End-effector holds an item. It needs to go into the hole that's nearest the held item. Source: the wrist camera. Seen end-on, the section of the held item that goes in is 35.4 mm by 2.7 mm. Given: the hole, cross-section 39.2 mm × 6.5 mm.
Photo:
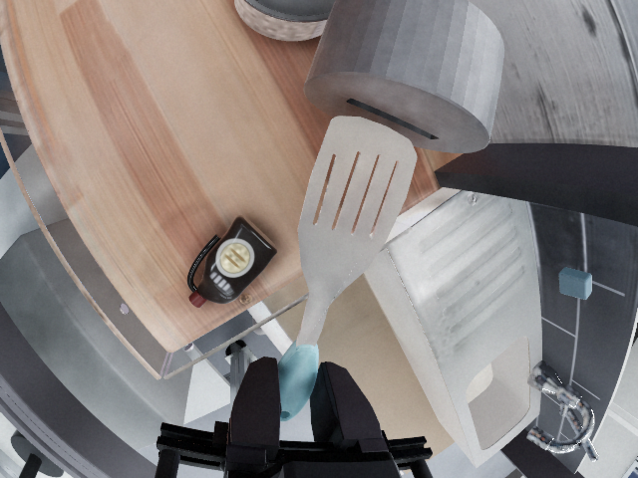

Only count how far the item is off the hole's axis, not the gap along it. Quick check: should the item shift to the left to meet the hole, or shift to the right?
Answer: It should shift to the right.
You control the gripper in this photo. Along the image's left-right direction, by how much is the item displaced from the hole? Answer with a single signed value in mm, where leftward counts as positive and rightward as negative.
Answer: +4.7 mm
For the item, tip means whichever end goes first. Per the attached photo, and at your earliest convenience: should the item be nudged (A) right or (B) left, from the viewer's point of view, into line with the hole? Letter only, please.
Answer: A
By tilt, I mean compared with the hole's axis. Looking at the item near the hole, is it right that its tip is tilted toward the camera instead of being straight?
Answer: Yes
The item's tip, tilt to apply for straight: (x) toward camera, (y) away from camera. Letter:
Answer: y
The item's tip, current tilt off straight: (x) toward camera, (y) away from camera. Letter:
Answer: x
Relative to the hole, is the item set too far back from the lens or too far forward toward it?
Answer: Too far forward toward the lens, 5.5 mm.
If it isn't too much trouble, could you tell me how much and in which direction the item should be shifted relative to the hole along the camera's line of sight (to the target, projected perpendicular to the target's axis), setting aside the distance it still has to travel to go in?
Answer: 5.5 mm away from the camera
